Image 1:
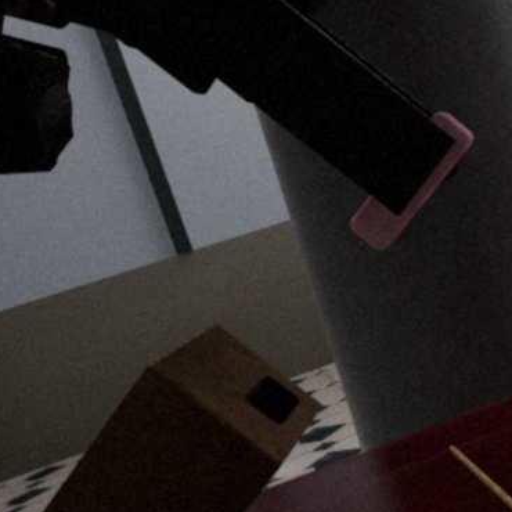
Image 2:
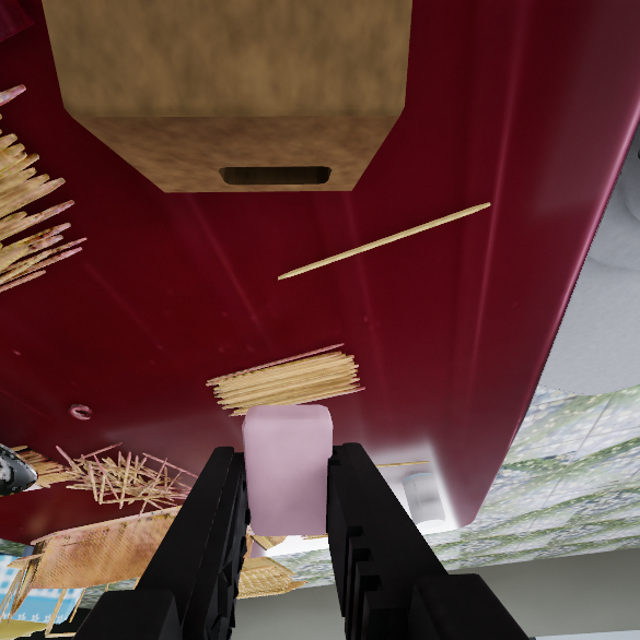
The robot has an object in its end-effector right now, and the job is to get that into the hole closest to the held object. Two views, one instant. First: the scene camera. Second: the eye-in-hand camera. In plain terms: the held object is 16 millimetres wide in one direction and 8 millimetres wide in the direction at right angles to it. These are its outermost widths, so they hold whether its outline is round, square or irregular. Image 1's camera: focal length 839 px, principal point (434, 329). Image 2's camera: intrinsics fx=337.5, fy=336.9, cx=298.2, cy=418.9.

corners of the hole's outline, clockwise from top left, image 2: (216, 167), (333, 166), (326, 184), (226, 185)
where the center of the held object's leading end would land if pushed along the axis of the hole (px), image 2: (280, 166)
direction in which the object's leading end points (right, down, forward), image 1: [-0.63, 0.74, 0.22]
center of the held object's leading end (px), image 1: (369, 235)
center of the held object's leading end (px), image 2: (287, 409)
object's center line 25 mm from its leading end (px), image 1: (455, 127)
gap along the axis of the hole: 3.66 cm
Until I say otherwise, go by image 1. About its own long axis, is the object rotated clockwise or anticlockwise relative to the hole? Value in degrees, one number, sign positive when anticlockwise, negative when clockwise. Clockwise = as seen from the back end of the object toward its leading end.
+1
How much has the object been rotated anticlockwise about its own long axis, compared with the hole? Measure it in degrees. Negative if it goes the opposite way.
+1
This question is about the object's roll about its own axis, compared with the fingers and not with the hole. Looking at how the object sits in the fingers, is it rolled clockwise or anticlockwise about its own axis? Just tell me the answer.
anticlockwise
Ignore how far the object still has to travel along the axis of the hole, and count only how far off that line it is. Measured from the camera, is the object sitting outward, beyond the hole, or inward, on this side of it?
Outward
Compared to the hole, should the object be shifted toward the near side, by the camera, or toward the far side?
Toward the near side, 0.9 mm.
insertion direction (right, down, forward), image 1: [-0.61, 0.76, 0.22]
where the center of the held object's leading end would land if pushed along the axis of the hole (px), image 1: (256, 384)
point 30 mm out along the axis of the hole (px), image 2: (282, 368)
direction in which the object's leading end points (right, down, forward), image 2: [-0.01, -0.93, -0.38]
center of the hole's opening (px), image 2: (275, 176)
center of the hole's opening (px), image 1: (273, 399)
